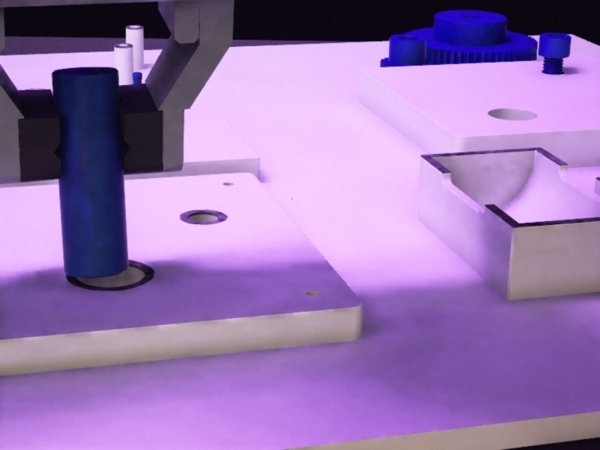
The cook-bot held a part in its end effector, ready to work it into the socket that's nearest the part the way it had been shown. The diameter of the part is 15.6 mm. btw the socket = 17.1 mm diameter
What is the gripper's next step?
Swing the part's top 7° closer to the camera, pivoting on its leading end. Shift the part 3 mm right and 5 mm farther from the camera. Then push it straight in.

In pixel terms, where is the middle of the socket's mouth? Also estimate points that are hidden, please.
(110, 274)

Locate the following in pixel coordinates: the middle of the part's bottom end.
(96, 270)

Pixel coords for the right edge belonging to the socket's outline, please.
(145, 273)

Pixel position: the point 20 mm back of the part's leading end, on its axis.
(91, 190)

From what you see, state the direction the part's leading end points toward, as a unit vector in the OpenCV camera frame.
[0.02, 0.98, 0.21]

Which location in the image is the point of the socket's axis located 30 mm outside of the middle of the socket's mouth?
(107, 158)

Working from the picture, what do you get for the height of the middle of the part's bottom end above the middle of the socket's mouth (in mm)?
3

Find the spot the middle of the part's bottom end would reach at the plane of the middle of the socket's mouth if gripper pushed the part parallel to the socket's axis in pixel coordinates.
(97, 282)

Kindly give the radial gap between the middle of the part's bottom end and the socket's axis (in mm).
6
